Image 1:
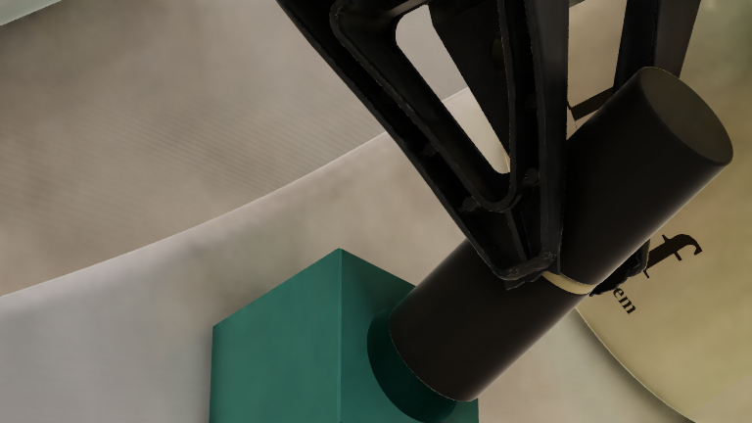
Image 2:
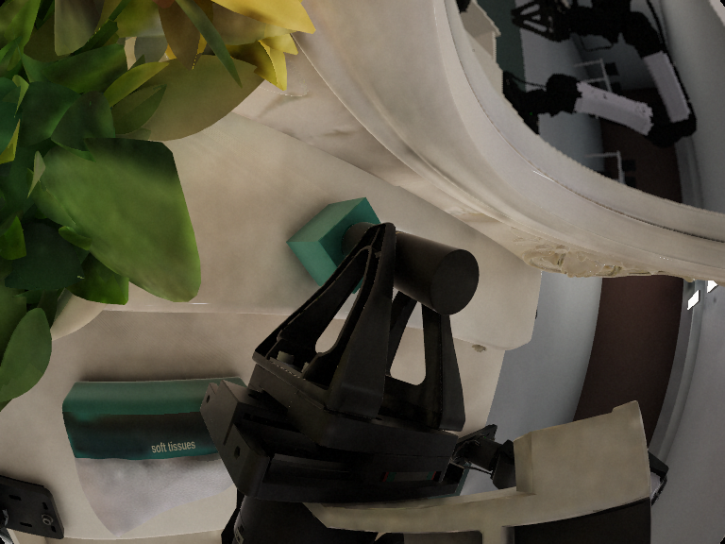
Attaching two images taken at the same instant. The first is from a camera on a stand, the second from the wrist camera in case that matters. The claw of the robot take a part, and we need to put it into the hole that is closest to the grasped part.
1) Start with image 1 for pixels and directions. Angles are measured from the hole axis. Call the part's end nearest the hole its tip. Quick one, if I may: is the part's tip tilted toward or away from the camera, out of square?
Toward
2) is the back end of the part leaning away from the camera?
yes
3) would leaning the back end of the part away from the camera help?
no
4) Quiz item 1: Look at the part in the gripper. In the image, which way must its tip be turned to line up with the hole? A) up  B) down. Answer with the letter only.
A
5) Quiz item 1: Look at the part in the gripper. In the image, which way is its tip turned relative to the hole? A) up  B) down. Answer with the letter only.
B
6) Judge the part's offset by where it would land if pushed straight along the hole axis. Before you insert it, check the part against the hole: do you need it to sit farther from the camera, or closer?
Closer
